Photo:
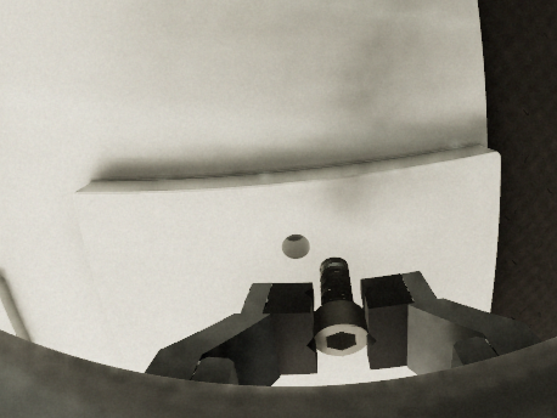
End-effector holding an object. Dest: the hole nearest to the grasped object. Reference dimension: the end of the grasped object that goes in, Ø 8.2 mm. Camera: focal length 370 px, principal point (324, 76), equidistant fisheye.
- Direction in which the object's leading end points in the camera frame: [-0.04, -0.18, 0.98]
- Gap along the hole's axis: 1.6 cm
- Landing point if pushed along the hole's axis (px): (325, 243)
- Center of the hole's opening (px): (296, 246)
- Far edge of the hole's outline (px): (299, 258)

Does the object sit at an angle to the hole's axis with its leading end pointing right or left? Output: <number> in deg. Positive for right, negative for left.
7
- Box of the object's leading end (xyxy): [319, 255, 348, 276]

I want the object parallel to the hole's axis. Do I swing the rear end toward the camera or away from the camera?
Toward
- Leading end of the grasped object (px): (333, 266)

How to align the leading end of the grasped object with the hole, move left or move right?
Left
